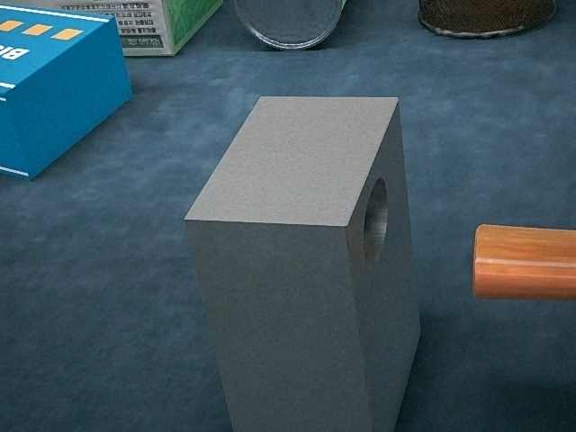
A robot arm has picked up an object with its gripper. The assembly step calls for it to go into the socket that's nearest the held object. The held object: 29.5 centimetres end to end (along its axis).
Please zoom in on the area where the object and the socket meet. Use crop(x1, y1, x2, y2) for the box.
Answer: crop(256, 100, 576, 420)
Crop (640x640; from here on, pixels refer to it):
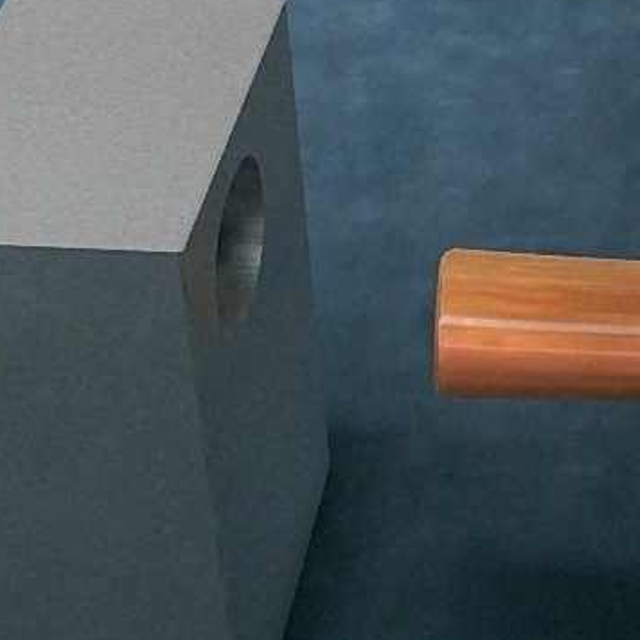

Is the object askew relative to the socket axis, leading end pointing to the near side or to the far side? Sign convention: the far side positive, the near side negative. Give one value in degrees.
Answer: -5

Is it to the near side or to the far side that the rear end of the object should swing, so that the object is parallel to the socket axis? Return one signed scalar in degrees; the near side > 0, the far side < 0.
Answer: 5

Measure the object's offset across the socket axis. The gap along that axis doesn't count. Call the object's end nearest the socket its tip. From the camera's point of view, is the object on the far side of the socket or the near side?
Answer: The far side

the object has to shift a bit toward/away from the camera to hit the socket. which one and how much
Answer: toward, 8.7 mm

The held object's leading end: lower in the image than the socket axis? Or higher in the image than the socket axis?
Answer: lower

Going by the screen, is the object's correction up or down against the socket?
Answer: The correction is up on the screen.
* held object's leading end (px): (437, 323)
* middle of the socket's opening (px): (240, 246)
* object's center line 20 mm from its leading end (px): (567, 327)
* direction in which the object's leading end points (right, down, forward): [-0.98, -0.03, 0.21]
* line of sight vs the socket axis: 77 degrees
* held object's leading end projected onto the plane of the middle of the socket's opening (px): (249, 313)
